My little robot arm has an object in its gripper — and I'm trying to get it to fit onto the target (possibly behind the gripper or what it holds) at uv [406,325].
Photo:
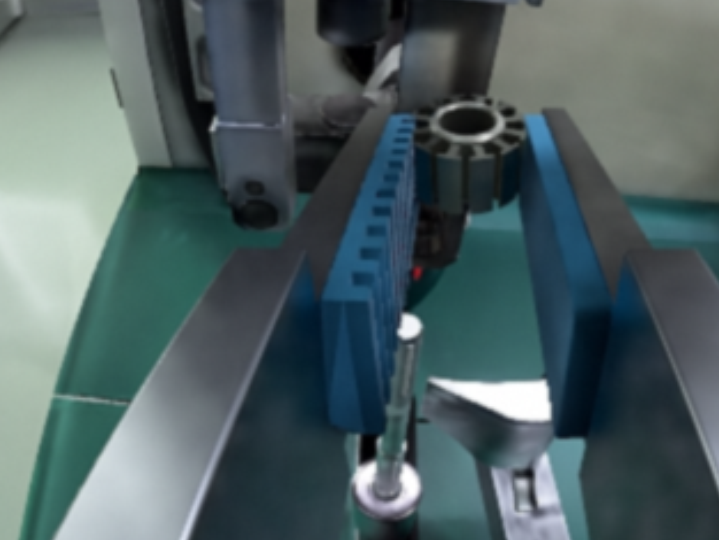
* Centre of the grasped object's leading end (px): x=466, y=181
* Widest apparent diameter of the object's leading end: 113 px
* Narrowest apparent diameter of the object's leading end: 70 px
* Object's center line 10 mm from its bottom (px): x=467, y=127
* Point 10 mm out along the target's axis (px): x=410, y=298
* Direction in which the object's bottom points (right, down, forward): [0.00, 0.73, 0.68]
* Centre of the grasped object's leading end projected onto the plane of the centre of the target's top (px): x=436, y=324
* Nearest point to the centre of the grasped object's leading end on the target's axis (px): x=426, y=181
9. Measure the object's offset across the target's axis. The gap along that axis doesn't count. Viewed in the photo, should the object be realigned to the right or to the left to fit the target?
Left
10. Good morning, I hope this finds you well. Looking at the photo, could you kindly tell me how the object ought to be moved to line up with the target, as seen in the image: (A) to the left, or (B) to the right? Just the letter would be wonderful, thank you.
A
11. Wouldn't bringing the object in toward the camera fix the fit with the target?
Yes
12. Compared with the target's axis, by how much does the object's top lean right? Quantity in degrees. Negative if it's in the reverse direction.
-9
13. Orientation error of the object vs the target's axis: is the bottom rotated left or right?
Right
